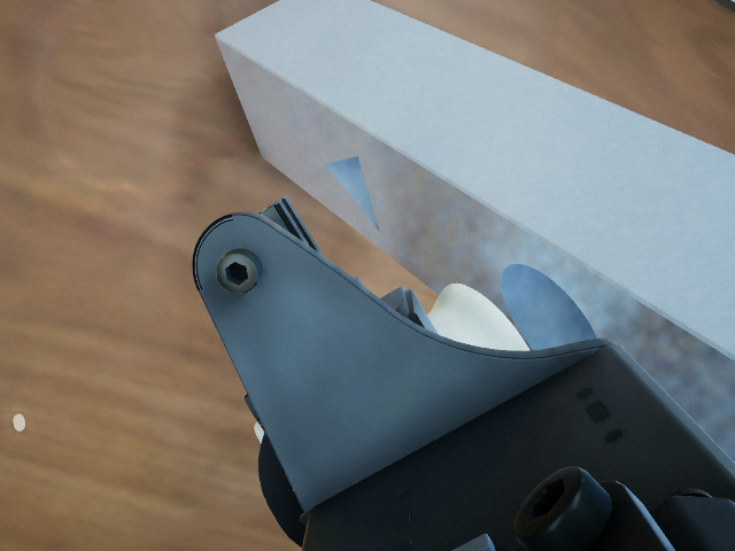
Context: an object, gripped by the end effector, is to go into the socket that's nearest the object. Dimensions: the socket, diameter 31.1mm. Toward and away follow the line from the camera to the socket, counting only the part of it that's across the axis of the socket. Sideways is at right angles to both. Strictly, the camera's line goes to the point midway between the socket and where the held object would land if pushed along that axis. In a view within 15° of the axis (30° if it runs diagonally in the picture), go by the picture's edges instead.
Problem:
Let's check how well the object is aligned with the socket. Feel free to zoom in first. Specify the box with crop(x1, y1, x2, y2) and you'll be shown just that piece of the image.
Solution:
crop(380, 90, 720, 430)
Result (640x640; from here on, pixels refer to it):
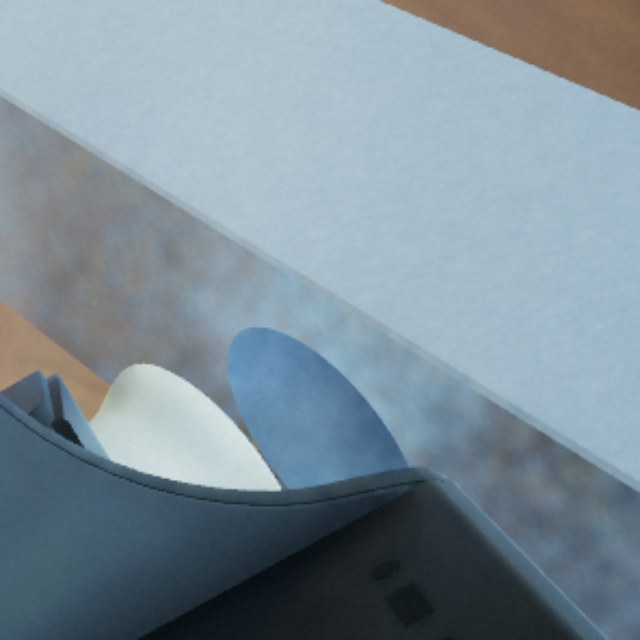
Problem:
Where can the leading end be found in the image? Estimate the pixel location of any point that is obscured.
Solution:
[208, 475]
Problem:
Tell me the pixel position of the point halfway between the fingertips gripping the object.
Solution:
[60, 572]
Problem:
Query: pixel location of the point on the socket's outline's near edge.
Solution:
[371, 406]
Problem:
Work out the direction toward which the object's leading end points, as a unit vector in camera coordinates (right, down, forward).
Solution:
[0.79, -0.54, 0.30]
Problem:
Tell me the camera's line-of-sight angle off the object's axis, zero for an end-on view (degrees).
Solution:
68
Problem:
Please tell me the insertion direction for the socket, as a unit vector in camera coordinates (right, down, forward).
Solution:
[0.80, -0.53, 0.29]
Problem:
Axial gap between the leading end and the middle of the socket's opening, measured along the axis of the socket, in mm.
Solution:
14 mm
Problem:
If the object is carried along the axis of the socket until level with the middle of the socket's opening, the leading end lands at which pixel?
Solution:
[302, 405]
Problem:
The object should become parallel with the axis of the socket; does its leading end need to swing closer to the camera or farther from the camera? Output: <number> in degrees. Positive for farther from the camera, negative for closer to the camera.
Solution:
-1
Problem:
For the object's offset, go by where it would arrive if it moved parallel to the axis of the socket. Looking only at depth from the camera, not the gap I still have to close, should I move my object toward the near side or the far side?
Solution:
Toward the far side.
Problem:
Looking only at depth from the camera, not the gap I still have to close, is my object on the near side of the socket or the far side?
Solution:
It's on the near side.
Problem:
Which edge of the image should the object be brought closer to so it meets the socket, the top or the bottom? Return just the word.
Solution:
bottom
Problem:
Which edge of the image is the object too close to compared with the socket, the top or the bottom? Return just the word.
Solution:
top
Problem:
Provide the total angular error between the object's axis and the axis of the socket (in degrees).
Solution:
1
